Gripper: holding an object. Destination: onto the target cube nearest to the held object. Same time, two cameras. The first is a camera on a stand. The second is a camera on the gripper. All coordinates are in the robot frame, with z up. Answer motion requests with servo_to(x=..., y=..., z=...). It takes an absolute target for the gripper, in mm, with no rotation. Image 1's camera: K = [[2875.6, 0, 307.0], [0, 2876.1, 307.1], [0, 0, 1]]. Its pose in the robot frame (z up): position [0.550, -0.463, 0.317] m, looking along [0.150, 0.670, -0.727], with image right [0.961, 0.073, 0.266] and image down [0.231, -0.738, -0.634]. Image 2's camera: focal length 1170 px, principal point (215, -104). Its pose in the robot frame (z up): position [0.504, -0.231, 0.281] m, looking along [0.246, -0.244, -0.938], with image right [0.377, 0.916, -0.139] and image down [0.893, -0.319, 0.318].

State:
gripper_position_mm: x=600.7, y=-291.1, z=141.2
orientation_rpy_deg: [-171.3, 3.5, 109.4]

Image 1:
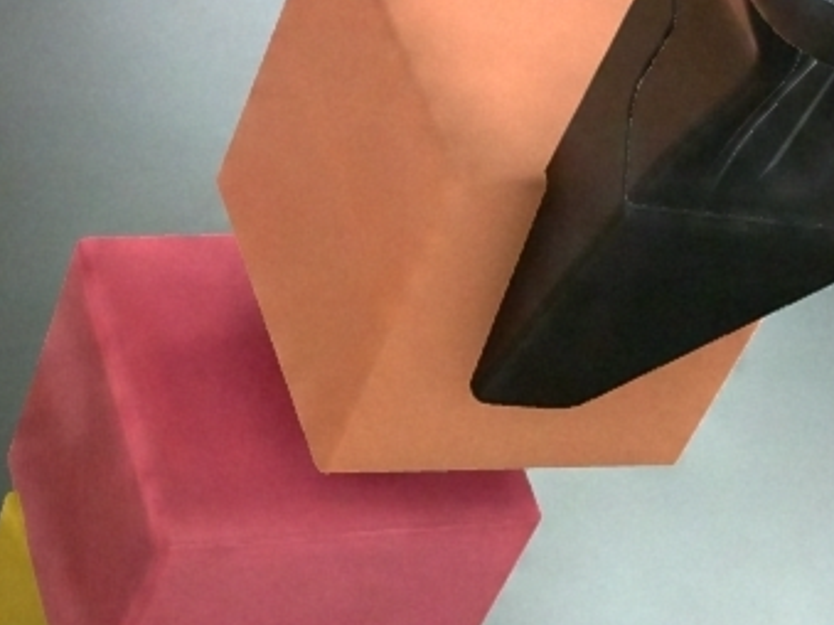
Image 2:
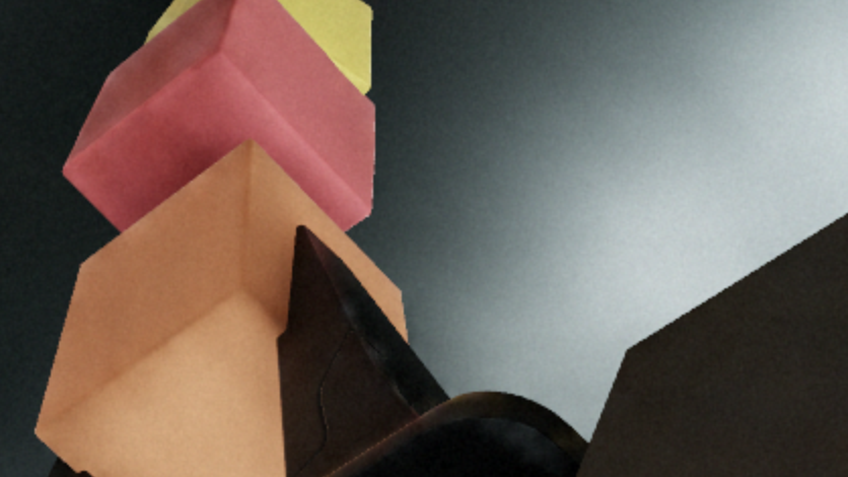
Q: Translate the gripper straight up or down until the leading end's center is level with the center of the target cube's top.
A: servo_to(x=600.7, y=-291.1, z=132.2)
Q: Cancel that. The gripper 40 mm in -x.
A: servo_to(x=560.7, y=-291.1, z=141.2)
